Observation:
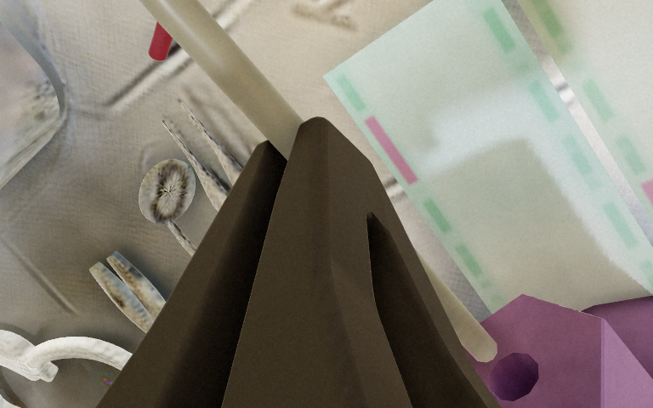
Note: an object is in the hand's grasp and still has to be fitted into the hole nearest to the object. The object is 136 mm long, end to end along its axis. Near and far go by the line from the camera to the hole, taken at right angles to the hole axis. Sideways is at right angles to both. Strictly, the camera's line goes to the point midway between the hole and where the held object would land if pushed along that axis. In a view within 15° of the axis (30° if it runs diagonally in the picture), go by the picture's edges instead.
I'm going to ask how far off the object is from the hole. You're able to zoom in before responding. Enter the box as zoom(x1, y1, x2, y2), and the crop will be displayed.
zoom(410, 218, 600, 408)
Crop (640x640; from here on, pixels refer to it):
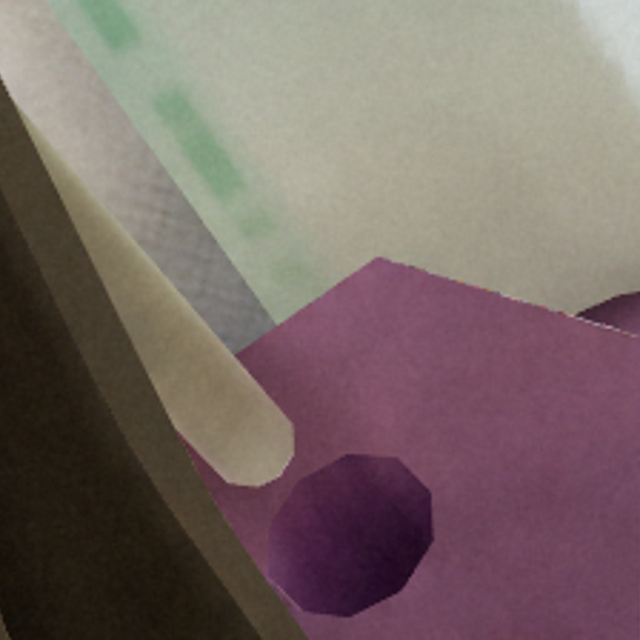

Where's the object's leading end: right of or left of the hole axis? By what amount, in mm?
0.4 mm left

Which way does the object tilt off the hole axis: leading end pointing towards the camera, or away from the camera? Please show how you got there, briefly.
If it were straight, the object would be seen about 45° from end-on
It's seen about 35° from end-on
Its back end leans 45 - 35 = 10° towards the camera, so its leading end points away from the camera
=> away

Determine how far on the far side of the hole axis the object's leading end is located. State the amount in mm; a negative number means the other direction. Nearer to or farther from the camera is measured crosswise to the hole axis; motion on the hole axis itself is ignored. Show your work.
Leading end at (257, 450), hole at (348, 533)
Gap along the axis ≈ 7.2 mm
Pushed straight in, it lands at (320, 514)
Its miss has a component of 32.9 px away from the camera
Scale that way ≈ 13.04 px/mm
Offset = 32.9 / 13.04 = 2.5 mm
=> 2.5
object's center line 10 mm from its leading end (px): (185, 371)
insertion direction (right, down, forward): [0.63, 0.64, 0.44]
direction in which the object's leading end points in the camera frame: [0.55, 0.58, 0.60]
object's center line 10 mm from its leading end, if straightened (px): (165, 356)
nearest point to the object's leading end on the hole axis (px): (285, 468)
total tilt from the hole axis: 11°
